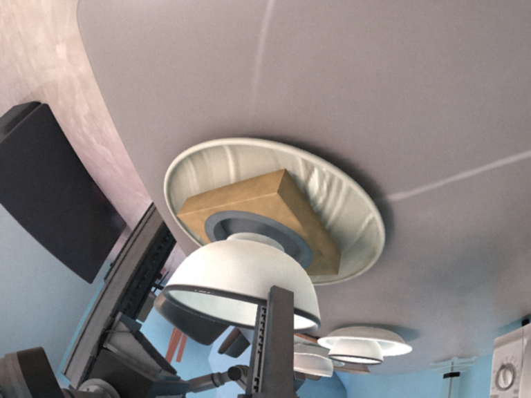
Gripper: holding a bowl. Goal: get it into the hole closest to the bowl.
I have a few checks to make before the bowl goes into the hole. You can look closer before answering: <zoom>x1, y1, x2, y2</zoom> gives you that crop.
<zoom>160, 180, 350, 370</zoom>
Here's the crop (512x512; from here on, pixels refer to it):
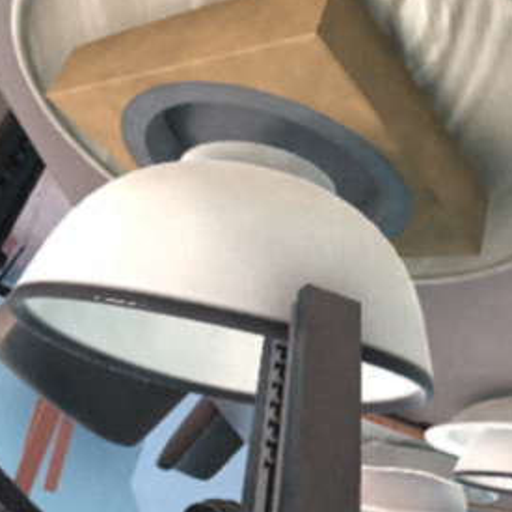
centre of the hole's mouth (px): (260, 181)
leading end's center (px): (257, 181)
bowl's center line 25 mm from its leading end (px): (240, 257)
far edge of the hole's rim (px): (243, 226)
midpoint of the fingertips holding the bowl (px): (312, 313)
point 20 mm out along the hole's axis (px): (240, 235)
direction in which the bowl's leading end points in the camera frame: [0.17, -0.78, 0.61]
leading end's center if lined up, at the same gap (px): (254, 196)
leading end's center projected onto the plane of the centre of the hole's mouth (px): (263, 165)
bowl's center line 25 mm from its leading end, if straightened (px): (229, 253)

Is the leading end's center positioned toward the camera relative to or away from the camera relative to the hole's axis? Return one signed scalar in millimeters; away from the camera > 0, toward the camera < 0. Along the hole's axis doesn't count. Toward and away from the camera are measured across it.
-10.7

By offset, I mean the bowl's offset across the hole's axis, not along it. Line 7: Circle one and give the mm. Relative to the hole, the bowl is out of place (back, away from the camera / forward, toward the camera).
Forward, toward the camera, 10.7 mm

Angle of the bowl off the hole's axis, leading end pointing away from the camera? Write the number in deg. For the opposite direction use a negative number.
-1
